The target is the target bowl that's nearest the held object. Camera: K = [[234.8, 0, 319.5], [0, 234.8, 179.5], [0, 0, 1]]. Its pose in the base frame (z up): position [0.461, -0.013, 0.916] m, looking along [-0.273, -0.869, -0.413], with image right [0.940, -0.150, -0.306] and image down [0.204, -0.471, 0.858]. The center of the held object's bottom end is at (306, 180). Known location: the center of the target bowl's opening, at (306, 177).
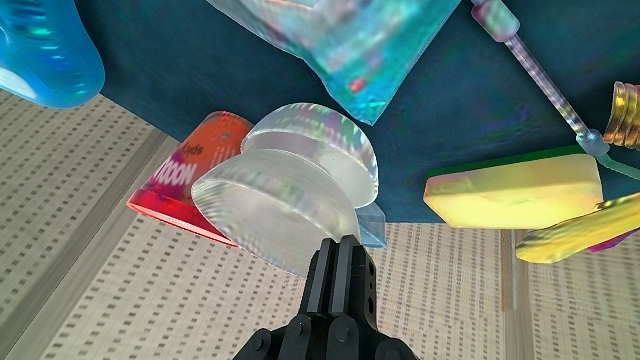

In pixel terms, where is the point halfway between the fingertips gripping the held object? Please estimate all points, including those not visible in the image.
(343, 257)
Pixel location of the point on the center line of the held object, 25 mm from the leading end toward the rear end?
(291, 204)
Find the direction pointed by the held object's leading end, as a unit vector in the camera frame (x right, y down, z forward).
[0.40, -0.71, 0.58]
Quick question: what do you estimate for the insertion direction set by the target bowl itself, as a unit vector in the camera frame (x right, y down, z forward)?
[0.31, -0.86, 0.41]
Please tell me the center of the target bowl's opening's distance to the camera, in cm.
20.2 cm
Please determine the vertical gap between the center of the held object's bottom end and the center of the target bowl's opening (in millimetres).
7.3
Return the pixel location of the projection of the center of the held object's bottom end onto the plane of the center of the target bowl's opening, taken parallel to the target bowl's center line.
(309, 172)
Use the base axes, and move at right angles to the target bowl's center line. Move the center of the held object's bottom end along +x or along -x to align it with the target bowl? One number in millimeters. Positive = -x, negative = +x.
4.0
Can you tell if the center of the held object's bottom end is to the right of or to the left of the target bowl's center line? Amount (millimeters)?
0.2 mm right
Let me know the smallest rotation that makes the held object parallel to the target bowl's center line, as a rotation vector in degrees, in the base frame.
[13, 4, 0]
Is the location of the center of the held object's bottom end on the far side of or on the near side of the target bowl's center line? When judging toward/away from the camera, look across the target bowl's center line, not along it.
near side
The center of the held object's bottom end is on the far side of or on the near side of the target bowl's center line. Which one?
near side
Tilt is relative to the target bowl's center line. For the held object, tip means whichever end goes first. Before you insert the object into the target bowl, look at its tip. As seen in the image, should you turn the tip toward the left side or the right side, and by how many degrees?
The left side, 9 degrees
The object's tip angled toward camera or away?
away
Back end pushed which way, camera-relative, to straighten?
Away from the camera.
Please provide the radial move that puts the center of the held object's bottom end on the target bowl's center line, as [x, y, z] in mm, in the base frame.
[-4.0, -10.1, 0.0]
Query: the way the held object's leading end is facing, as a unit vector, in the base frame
[0.07, -0.23, -0.97]
